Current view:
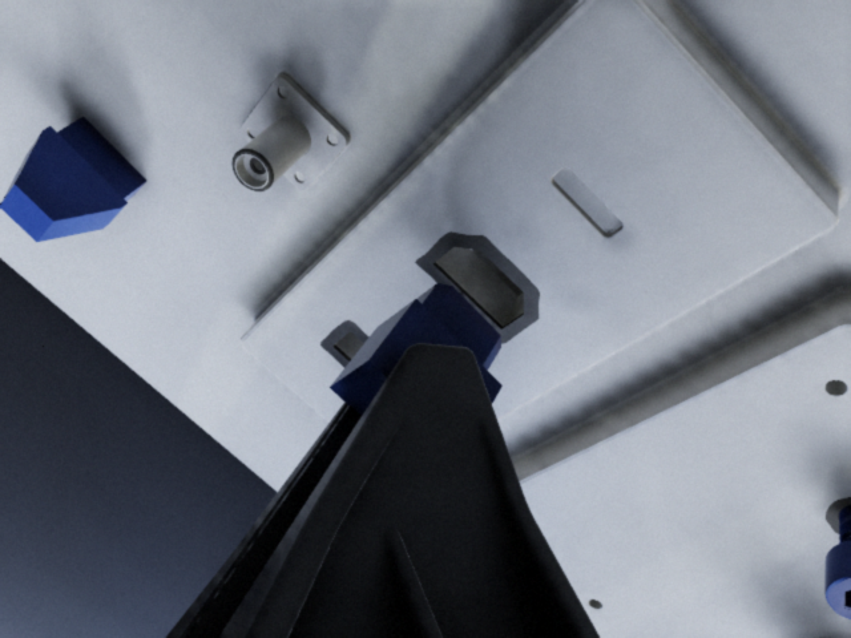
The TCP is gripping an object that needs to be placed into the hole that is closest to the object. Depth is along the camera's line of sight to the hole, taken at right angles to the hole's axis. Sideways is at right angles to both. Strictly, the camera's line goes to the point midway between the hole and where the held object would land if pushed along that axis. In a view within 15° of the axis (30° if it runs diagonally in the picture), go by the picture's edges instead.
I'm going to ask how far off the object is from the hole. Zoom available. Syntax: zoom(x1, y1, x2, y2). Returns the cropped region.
zoom(380, 210, 560, 390)
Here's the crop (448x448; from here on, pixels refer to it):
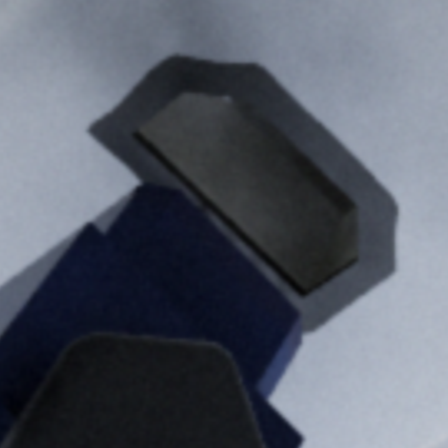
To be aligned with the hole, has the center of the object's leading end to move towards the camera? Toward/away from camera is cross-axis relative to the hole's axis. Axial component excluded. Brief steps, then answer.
Leading end at [207, 274], hole at [256, 186]
Gap along the axis ≈ 9.6 mm
Pushed straight in, it lands at [248, 200]
Its miss has a component of 15.9 px away from the camera
Scale that way ≈ 10.33 px/mm
Offset = 15.9 / 10.33 = 1.5 mm
Answer: Yes
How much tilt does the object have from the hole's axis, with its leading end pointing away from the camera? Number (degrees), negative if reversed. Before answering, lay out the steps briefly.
If it were straight, the object would be seen about 42° from end-on
It's seen about 46° from end-on
Its rear end leans 46 - 42 = 4° away from the camera, so its leading end points towards the camera
Answer: -4
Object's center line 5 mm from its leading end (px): [178, 316]
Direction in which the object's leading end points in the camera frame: [0.43, -0.59, 0.68]
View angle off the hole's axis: 39 deg
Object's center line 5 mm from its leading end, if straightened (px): [183, 316]
